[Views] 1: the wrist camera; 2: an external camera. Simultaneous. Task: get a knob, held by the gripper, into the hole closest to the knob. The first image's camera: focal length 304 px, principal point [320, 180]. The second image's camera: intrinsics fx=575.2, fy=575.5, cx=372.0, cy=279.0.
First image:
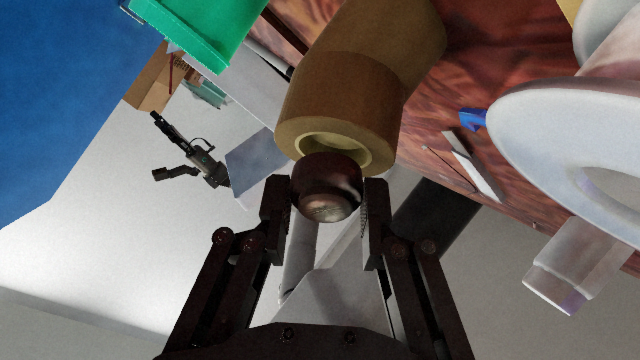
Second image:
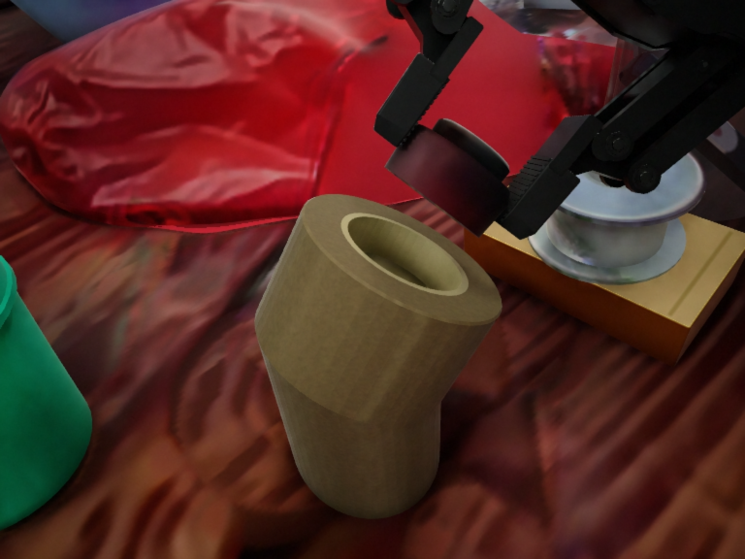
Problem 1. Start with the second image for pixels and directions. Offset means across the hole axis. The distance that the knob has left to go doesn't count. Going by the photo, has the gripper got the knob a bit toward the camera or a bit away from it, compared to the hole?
A bit away from the camera, 5 mm.
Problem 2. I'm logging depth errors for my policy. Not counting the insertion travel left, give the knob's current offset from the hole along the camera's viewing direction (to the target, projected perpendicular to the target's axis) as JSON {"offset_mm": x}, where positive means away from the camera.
{"offset_mm": 5}
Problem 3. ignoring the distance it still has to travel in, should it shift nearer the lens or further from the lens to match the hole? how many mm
nearer the lens, 5 mm
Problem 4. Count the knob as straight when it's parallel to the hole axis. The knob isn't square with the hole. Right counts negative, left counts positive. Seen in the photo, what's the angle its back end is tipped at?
-8°
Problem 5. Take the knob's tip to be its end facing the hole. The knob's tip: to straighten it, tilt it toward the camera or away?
Away, by 16°.
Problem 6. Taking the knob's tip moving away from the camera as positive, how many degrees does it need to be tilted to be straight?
16°
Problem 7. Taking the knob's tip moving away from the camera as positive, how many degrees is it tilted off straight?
-16°
